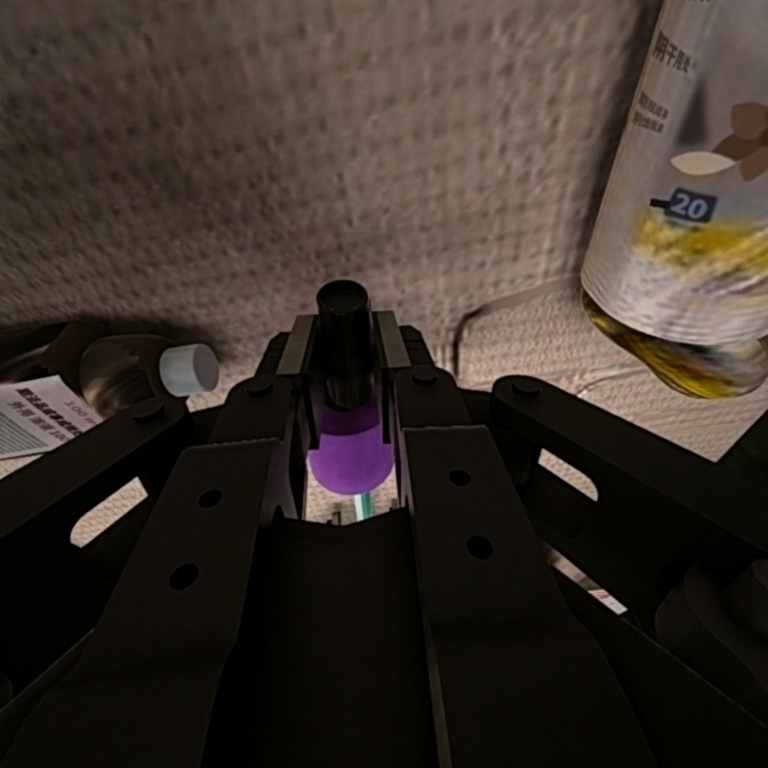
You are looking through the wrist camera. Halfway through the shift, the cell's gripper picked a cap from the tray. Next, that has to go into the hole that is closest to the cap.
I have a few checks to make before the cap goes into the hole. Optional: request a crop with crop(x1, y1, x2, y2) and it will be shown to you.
crop(220, 190, 470, 440)
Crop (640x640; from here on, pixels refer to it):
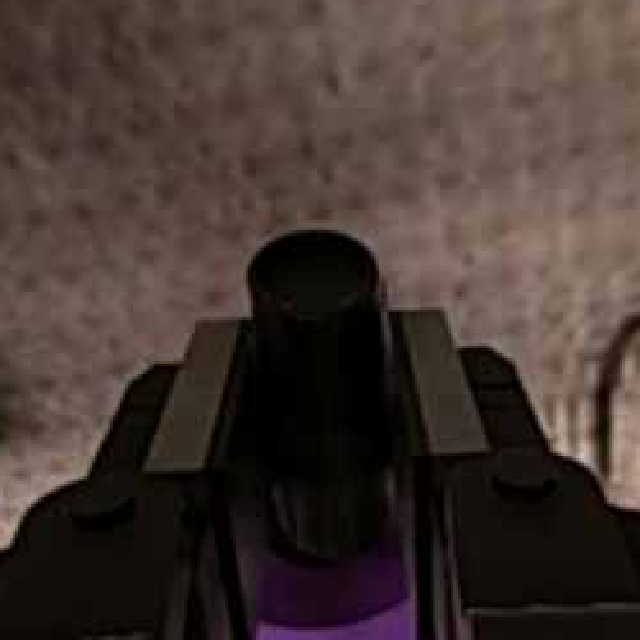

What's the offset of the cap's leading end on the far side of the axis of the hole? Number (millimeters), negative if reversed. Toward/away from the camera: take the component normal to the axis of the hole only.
+0.2

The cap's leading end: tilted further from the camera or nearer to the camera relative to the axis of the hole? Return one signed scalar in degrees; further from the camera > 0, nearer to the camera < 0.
+9

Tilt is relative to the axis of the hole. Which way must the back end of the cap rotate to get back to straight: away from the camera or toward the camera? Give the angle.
Away from the camera, 9°

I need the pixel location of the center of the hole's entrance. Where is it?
(320, 522)

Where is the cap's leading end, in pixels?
(337, 512)

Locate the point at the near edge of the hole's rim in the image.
(324, 567)

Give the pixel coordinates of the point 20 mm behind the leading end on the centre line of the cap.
(327, 421)

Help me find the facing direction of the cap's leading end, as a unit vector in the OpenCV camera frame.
[-0.02, 0.58, 0.82]

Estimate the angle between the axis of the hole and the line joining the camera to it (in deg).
43°

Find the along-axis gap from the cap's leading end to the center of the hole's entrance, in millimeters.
1.5 mm

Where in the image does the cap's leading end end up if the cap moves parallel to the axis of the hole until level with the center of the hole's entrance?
(337, 519)

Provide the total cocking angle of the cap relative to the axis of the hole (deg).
9°
